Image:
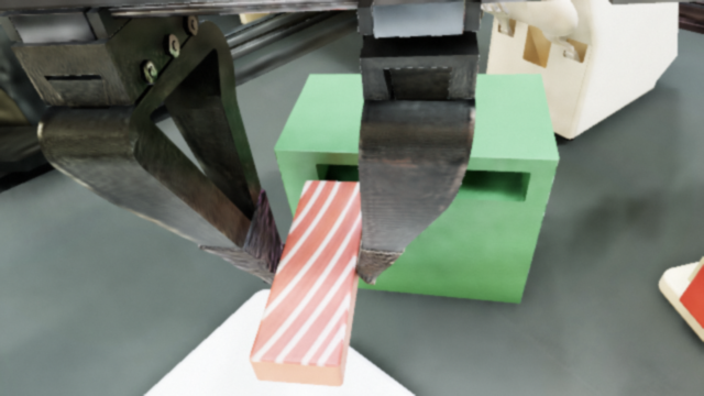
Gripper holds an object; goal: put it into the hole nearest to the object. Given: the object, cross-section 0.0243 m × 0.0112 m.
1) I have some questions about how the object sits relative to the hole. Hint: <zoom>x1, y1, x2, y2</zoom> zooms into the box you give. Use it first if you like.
<zoom>170, 76, 490, 396</zoom>
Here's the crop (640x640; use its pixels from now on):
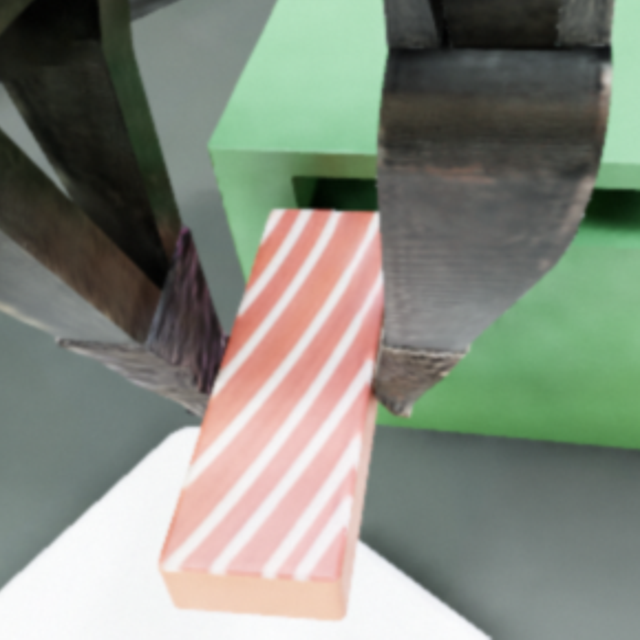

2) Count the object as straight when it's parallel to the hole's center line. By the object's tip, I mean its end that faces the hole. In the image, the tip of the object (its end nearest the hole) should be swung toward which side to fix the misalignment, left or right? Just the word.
right

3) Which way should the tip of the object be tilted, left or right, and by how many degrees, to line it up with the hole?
Right, 3 degrees

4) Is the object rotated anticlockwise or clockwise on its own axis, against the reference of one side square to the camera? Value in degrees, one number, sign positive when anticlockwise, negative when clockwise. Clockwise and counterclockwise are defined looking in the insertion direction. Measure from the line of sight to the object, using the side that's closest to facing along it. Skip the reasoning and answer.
14

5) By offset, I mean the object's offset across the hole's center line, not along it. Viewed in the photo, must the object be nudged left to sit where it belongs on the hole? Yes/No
No

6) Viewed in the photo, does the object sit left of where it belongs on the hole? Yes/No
Yes

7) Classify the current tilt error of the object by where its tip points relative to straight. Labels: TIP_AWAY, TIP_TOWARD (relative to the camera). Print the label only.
TIP_AWAY

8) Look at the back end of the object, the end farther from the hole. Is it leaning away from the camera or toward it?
Toward it

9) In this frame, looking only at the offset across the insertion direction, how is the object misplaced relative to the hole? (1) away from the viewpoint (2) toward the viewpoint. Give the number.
1

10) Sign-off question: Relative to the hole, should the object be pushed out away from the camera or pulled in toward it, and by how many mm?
In toward the camera, 4.5 mm

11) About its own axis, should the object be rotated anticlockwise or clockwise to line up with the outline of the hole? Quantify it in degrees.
anticlockwise, 2°

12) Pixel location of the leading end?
(336, 231)

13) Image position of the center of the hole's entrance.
(365, 207)

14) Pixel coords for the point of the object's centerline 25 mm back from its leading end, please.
(314, 324)

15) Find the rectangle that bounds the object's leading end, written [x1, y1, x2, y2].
[270, 206, 400, 255]

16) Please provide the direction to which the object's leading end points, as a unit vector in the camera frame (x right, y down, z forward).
[0.12, -0.66, 0.75]

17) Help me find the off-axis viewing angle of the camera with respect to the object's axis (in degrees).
41°

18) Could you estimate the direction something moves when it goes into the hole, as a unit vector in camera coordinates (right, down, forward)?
[0.18, -0.69, 0.70]

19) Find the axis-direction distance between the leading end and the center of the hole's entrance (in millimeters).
3.9 mm

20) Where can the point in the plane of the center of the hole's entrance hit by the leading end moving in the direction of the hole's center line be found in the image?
(340, 217)

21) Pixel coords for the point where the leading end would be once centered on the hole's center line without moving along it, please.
(362, 220)

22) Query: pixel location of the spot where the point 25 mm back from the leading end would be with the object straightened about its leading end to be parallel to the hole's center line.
(307, 329)
